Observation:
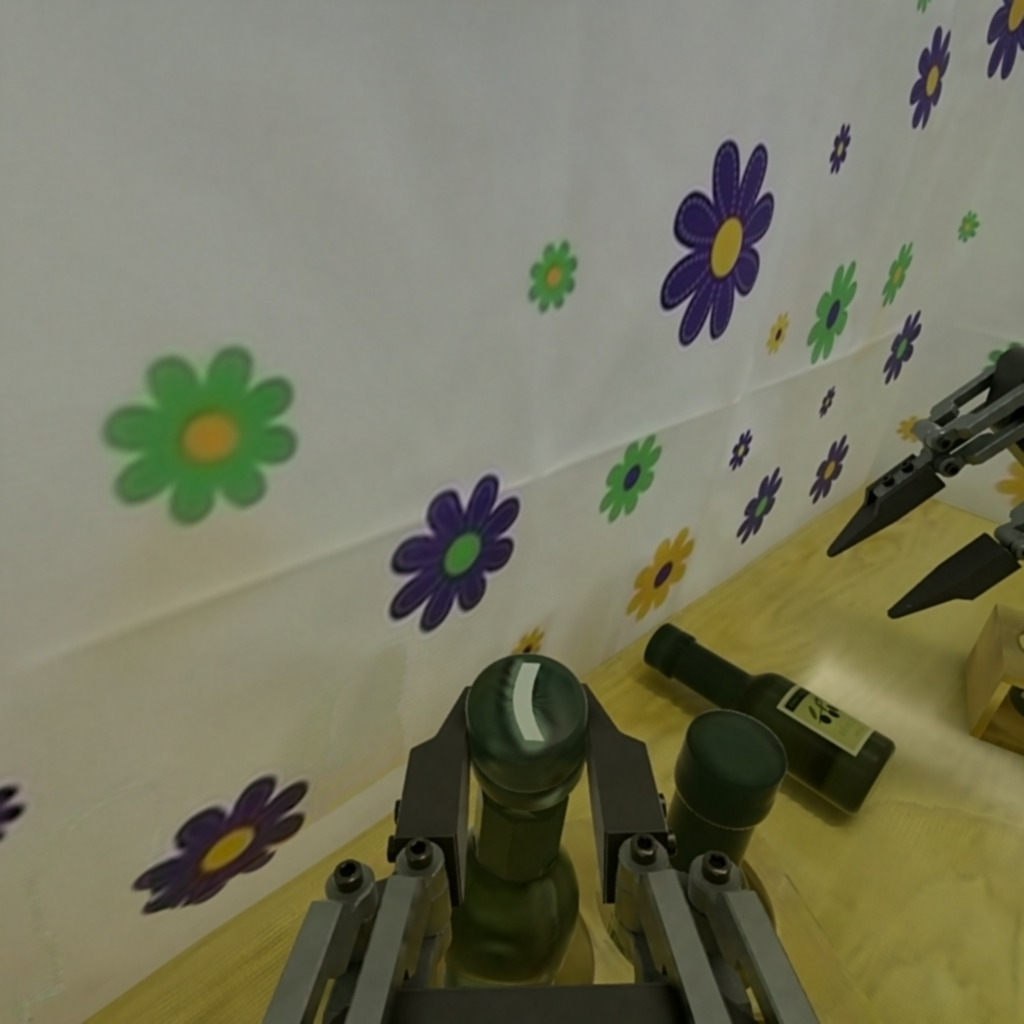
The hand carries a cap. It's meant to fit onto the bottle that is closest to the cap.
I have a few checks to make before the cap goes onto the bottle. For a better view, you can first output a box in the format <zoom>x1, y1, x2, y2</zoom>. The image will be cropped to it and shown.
<zoom>410, 610, 640, 840</zoom>
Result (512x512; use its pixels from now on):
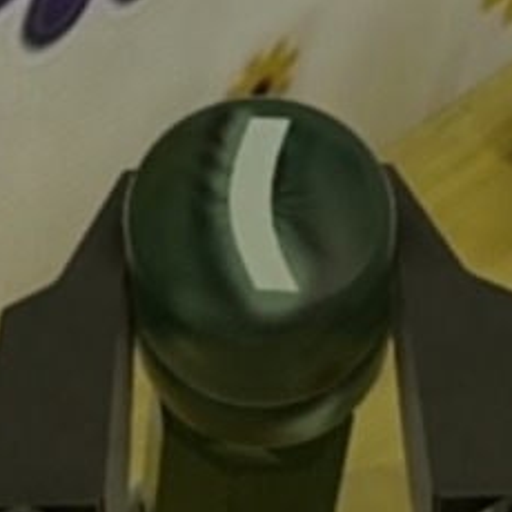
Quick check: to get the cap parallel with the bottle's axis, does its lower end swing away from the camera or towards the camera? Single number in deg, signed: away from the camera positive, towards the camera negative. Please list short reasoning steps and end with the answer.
If it were straight, the cap would be seen about 41° from end-on
It's seen about 28° from end-on
Its back end leans 41 - 28 = 13° towards the camera, so its lower end points away from the camera
Answer: -13
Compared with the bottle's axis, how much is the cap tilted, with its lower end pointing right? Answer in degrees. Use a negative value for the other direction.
5
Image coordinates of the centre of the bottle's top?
(252, 388)
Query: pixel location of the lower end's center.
(262, 329)
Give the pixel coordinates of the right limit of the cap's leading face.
(387, 345)
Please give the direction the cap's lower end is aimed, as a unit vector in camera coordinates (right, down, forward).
[0.03, 0.74, 0.67]
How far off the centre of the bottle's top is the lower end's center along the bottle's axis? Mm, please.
11.5 mm
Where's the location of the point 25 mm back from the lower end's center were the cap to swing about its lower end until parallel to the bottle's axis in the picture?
(284, 181)
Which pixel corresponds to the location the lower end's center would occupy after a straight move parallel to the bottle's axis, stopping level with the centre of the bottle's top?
(253, 390)
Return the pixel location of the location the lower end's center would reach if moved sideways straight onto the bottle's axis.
(261, 326)
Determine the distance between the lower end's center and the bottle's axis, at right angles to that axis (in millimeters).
0.3 mm
